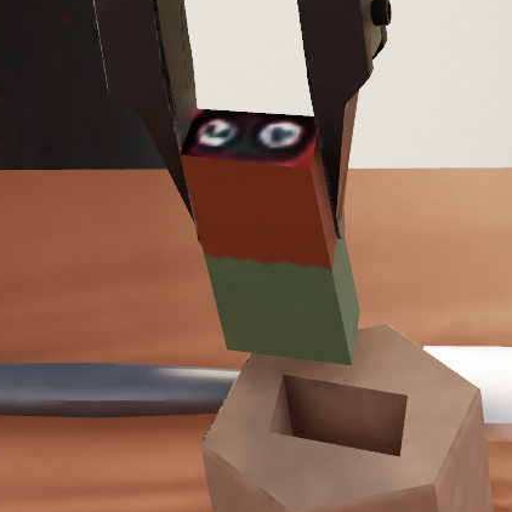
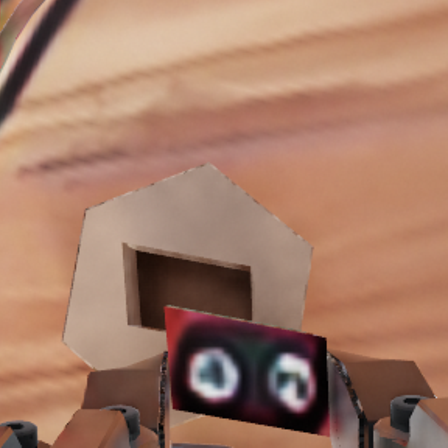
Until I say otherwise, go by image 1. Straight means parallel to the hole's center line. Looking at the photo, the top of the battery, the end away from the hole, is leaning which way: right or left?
left

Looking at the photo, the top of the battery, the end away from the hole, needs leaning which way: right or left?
right

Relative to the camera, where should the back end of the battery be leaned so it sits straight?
Toward the camera

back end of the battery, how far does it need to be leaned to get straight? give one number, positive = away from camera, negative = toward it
-2°

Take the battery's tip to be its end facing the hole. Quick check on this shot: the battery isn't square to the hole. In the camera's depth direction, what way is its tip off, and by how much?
Toward the camera, 2°

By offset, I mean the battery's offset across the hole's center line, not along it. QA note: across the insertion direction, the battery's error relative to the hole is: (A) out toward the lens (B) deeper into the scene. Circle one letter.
B

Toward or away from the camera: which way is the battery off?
Away from the camera

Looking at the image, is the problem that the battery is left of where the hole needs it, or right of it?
It's left of it.
